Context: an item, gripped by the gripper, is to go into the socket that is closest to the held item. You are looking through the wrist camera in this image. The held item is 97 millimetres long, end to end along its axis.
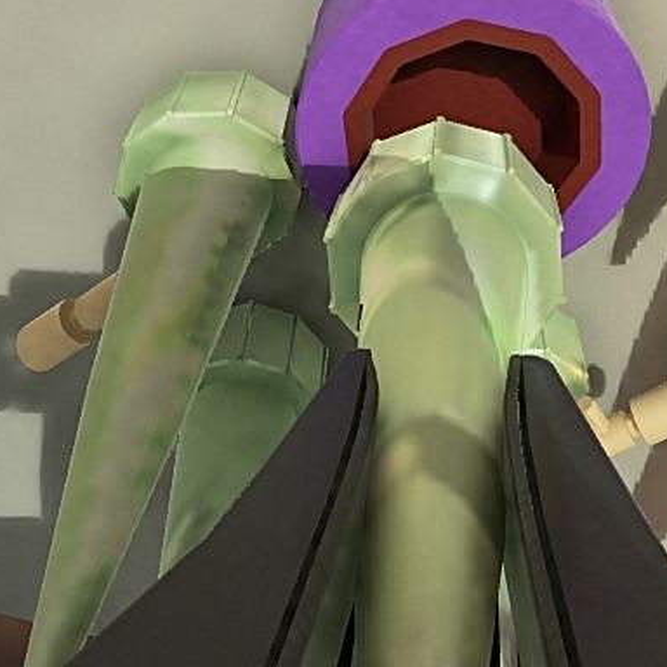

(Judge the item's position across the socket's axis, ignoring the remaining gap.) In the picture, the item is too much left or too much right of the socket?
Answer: Too much left
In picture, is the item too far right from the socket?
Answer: No
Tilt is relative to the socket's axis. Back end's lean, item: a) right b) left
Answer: b
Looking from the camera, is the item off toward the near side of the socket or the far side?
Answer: Far side
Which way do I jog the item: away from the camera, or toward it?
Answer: toward
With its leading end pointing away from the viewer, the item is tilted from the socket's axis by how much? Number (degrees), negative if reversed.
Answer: 14
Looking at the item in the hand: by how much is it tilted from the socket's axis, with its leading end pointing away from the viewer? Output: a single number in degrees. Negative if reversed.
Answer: 14
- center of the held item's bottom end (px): [447, 223]
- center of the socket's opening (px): [474, 140]
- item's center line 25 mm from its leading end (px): [443, 306]
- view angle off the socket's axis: 31 degrees
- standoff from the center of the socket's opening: 8.8 mm
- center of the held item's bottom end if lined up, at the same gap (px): [478, 173]
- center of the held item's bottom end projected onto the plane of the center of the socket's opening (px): [445, 189]
